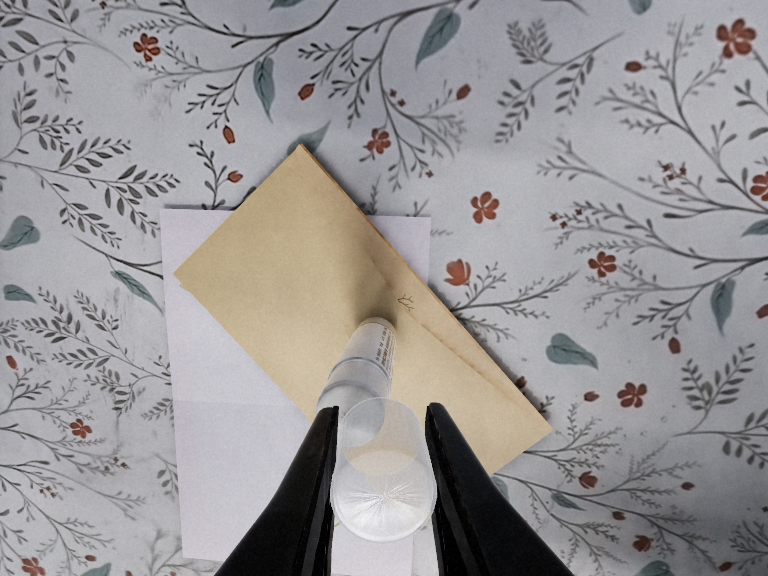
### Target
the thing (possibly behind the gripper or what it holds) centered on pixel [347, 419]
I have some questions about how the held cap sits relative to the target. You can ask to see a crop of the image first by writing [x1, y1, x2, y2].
[300, 350, 520, 570]
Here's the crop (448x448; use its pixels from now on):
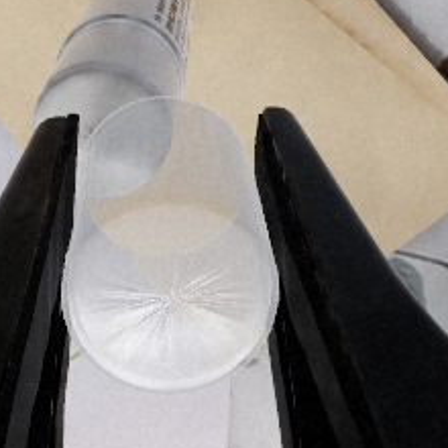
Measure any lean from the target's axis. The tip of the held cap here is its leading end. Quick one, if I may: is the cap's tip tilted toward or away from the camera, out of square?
Away
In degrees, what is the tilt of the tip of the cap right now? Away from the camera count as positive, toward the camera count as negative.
+2°
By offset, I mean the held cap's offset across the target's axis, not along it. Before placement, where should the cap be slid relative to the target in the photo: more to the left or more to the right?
It should be slid more to the left.
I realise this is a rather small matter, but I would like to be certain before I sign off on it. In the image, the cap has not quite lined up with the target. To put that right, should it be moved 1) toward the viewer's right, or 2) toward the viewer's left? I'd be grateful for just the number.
2
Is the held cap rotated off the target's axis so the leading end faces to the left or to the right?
left
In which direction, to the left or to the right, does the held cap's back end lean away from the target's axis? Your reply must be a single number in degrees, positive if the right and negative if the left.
+6
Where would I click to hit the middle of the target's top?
[97, 140]
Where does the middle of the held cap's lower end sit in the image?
[164, 177]
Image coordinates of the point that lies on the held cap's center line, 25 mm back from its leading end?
[171, 300]
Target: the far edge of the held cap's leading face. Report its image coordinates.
[145, 256]
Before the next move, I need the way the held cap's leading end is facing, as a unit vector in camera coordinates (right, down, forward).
[-0.04, -0.13, 0.99]
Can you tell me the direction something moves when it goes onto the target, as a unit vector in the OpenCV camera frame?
[0.08, -0.15, 0.99]
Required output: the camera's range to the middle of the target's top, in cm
12.2 cm
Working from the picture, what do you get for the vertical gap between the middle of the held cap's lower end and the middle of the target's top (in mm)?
6.8 mm
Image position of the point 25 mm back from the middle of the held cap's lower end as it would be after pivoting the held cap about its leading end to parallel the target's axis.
[146, 302]
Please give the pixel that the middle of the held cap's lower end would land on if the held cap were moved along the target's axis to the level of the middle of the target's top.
[168, 153]
